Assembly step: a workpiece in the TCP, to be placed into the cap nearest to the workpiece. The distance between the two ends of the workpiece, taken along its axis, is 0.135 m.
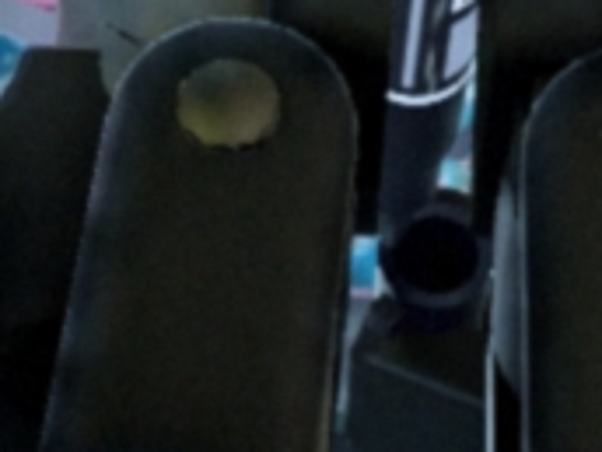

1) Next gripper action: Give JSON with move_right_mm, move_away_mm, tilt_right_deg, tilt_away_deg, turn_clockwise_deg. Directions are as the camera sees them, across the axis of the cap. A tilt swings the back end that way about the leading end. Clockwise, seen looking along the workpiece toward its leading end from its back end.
{"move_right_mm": 4.5, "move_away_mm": -0.1, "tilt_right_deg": 0, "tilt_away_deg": 6, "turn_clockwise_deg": 0}
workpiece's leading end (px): x=388, y=242
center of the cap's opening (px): x=435, y=254
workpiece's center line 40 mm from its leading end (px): x=414, y=47
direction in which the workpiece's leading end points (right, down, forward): [-0.06, 0.58, 0.81]
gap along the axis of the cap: 0.8 mm
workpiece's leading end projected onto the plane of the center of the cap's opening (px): x=388, y=247
